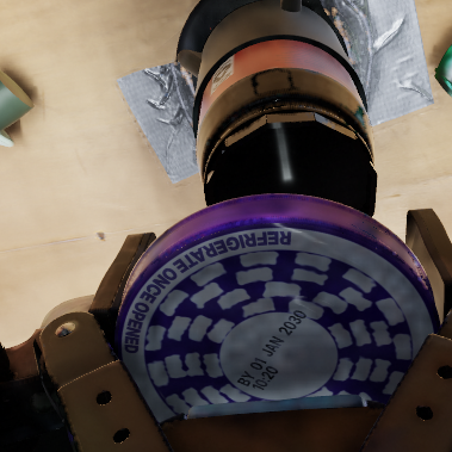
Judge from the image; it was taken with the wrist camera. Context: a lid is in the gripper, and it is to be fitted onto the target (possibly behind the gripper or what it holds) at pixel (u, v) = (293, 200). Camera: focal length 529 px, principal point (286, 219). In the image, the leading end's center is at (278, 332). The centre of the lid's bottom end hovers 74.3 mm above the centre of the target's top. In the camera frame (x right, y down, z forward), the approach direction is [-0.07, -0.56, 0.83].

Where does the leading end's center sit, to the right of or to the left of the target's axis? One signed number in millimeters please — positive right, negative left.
-7.7
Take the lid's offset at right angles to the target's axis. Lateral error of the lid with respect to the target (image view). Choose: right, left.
Left
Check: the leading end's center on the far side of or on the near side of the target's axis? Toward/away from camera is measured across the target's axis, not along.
Near side
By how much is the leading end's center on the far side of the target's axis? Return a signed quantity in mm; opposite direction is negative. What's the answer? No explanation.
-13.9
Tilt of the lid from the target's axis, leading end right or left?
Right
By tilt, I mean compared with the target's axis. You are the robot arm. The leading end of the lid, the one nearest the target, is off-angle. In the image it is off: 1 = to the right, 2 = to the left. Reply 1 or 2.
1
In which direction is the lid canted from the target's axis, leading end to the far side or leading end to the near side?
Far side
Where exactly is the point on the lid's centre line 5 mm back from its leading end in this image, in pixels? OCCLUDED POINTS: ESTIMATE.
(278, 348)
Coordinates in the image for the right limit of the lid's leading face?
(435, 319)
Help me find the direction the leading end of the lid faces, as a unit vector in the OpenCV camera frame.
[-0.01, -0.48, 0.88]
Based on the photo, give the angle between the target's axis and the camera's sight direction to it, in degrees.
32 degrees
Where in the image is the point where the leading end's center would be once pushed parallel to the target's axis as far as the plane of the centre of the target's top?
(266, 167)
